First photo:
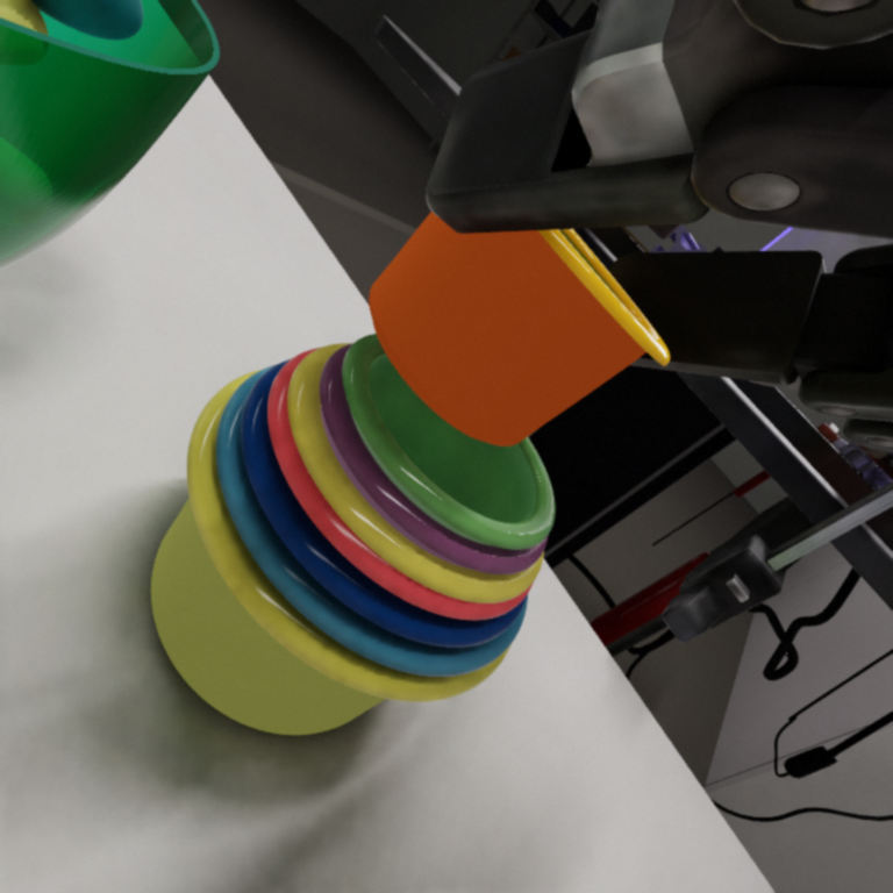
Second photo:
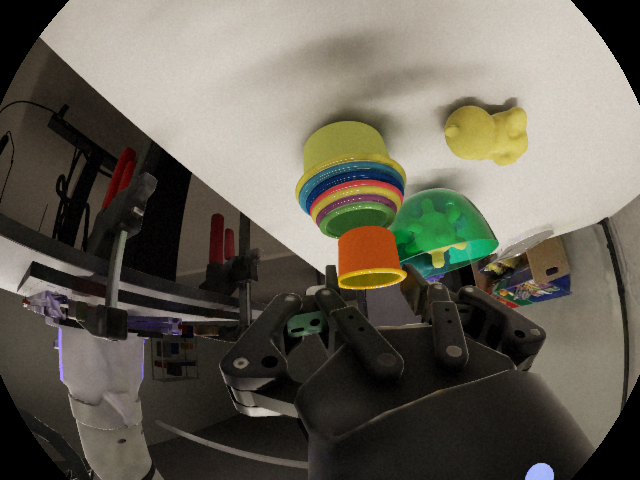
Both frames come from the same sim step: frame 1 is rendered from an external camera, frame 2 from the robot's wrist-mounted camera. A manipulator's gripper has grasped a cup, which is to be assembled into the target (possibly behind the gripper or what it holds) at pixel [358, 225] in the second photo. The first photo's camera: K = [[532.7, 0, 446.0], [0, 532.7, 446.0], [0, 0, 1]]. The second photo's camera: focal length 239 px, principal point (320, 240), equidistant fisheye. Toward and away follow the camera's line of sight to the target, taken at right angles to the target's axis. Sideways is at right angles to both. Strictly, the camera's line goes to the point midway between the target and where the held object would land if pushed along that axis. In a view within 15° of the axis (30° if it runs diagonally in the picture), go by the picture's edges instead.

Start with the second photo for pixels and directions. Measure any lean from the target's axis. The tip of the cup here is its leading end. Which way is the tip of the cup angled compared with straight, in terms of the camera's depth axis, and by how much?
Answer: Away from the camera, 3°
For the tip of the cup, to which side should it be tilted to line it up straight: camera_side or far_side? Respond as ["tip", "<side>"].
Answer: ["tip", "camera_side"]
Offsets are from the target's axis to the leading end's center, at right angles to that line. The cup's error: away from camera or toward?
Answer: Away from the camera.
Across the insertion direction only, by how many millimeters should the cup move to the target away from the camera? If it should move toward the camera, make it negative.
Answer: -10.3 mm
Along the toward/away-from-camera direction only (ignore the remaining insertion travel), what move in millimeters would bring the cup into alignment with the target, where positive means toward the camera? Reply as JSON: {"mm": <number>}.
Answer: {"mm": 10.3}
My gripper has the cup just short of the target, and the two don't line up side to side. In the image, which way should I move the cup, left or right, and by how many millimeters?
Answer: Left, 4.2 mm
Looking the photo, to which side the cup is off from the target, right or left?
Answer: Right
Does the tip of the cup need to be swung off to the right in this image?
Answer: No.
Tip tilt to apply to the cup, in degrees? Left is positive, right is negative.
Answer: +3°
